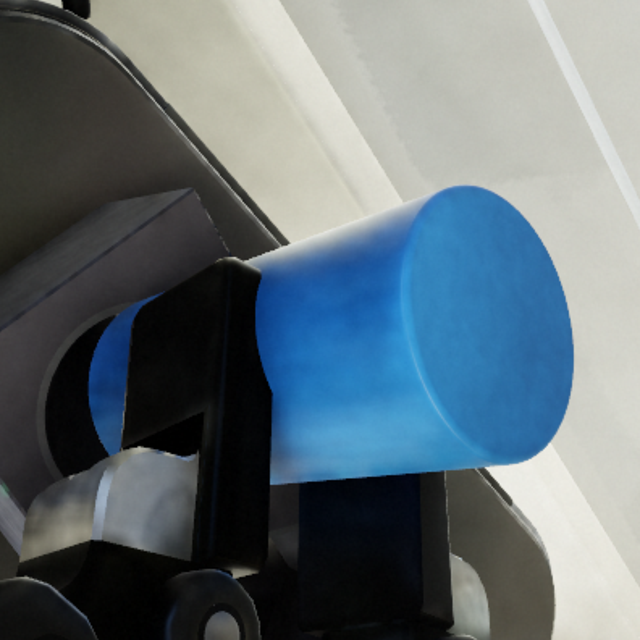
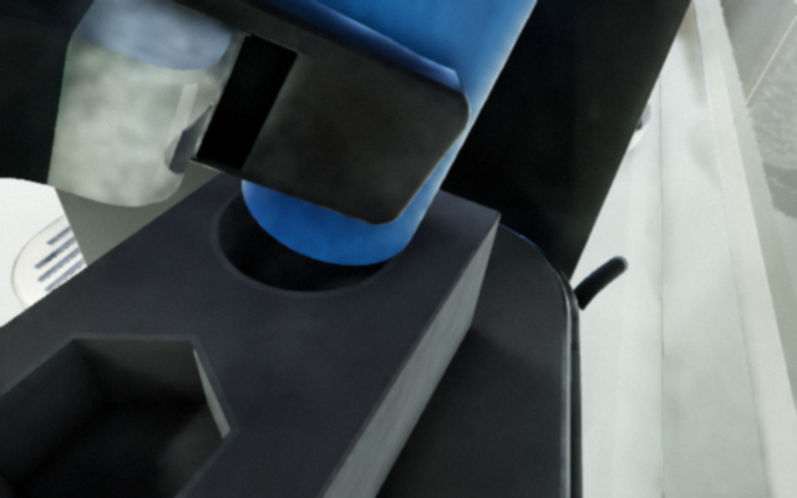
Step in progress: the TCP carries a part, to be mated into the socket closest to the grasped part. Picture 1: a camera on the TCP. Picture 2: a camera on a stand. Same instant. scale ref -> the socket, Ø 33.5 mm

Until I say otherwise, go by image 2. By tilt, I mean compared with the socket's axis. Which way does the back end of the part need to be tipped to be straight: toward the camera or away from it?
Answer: The back end needs to be tipped away from the camera.
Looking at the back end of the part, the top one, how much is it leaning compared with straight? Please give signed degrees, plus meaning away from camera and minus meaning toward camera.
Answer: -3°
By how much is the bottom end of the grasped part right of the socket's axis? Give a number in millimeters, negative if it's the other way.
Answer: 3.8
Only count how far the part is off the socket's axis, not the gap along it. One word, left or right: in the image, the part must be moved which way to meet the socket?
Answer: left
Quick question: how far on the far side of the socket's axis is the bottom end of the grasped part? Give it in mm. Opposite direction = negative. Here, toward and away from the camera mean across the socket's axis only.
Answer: -0.7
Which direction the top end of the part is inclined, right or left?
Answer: It is inclined to the right.
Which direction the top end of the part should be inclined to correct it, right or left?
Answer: It should be inclined to the left.
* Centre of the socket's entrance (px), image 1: (141, 409)
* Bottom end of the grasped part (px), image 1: (171, 393)
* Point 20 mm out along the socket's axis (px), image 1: (204, 425)
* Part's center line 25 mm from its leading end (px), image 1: (278, 371)
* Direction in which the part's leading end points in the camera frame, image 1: [-0.63, 0.17, 0.76]
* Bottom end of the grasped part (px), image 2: (331, 201)
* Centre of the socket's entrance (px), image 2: (310, 226)
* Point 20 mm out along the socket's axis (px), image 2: (307, 132)
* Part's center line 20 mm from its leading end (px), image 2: (364, 106)
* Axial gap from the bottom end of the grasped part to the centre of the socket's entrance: 6.4 mm
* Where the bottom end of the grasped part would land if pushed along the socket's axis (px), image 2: (331, 228)
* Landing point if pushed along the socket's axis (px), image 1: (152, 389)
